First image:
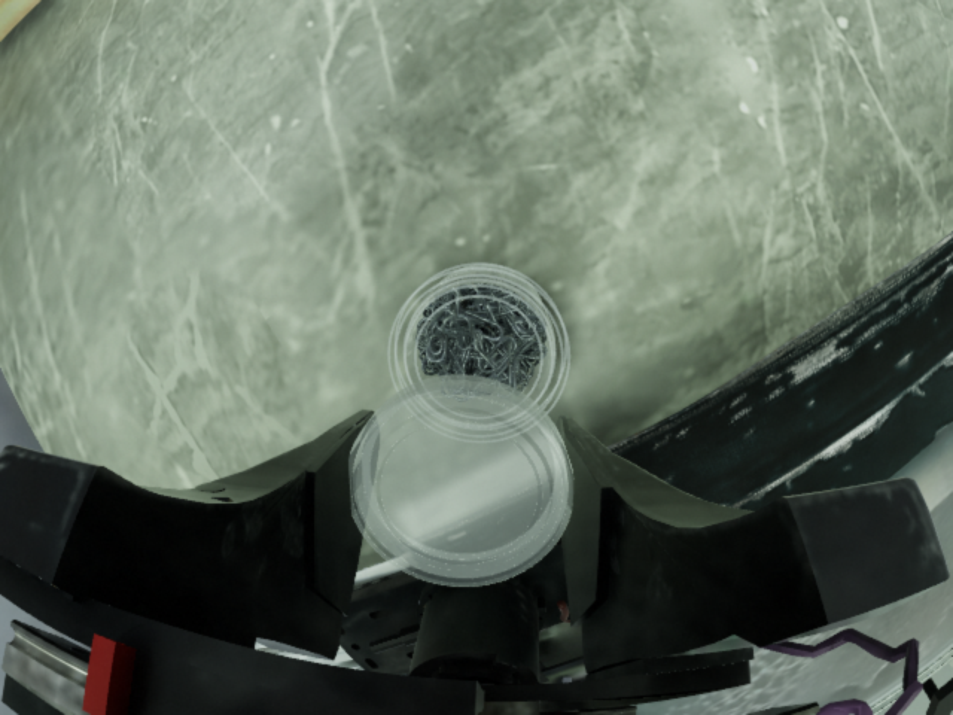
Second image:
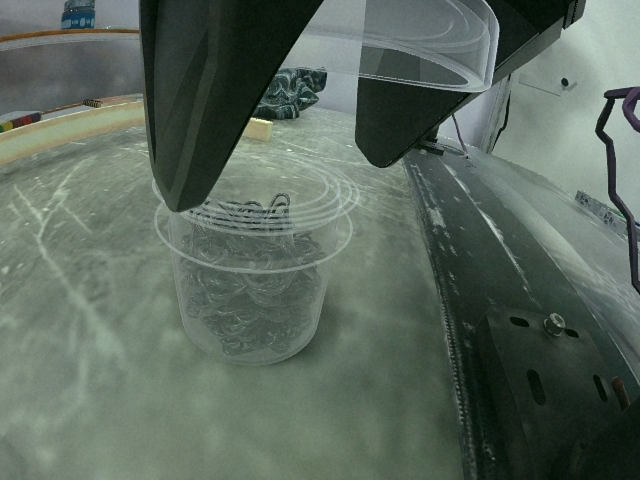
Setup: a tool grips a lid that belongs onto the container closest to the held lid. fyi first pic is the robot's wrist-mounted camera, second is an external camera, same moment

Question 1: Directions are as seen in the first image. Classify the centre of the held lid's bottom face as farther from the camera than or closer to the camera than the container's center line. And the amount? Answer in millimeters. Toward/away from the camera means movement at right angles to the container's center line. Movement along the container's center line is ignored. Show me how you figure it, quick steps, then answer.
The first image: leading end at [461, 477], container at [478, 360]
The second image: leading end at [338, 62], container at [257, 174]
Let g be the gap along the axis, d the offset away from the first image's camera, and s the offset to the right in the first image
s ≈ 1.2 mm
In the first image it looks 32.4 mm out along the axis: 0.29 g + 0.96 d - 0.01 s = 32.4
In the second image it looks 24.3 mm out along the axis: 0.94 g - 0.29 d + 0.17 s = 24.3
Solving: g = 33.0 mm, d = 23.8 mm
So: farther, 23.8 mm
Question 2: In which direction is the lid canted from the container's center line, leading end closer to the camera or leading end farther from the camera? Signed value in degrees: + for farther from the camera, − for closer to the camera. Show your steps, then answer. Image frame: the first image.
If it were straight, the lid would be seen about 31° from end-on
It's seen about 27° from end-on
Its tail end leans 31 - 27 = 4° closer to the camera, so its leading end points farther from the camera
So: 4
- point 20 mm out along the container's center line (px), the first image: [474, 380]
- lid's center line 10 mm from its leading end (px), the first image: [458, 495]
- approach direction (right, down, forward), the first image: [0.06, -0.28, 0.96]
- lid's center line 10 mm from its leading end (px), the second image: [345, 17]
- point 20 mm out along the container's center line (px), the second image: [264, 104]
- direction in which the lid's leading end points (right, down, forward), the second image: [-0.13, 0.88, 0.46]
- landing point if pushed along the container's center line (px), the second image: [312, 208]
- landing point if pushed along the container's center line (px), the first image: [469, 428]
